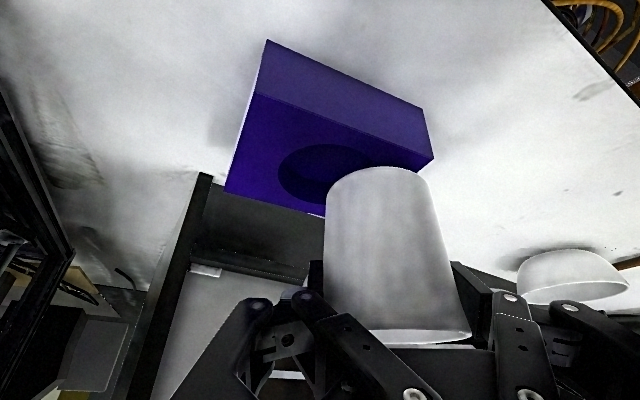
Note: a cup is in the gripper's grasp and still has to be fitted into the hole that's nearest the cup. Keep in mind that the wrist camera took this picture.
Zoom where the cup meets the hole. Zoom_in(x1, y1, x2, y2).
zoom_in(170, 10, 560, 400)
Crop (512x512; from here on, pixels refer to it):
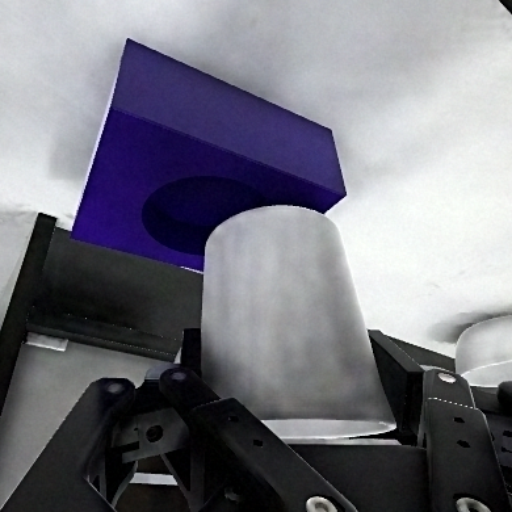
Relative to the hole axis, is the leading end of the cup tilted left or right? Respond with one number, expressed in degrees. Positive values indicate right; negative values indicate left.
-1
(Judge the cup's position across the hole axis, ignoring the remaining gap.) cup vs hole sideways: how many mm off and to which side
31.1 mm, right
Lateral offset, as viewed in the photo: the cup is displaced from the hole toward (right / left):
Right
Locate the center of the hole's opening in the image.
(206, 221)
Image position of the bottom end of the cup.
(270, 241)
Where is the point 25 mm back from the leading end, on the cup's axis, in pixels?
(275, 288)
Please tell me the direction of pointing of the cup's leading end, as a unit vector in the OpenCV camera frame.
[0.01, -0.86, 0.52]
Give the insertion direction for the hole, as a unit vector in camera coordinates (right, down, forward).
[0.03, -0.84, 0.54]
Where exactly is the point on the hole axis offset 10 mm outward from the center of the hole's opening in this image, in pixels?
(206, 238)
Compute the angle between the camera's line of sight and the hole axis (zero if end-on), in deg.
53
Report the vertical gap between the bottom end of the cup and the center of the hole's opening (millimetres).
12.8
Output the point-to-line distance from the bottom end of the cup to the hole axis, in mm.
31.1
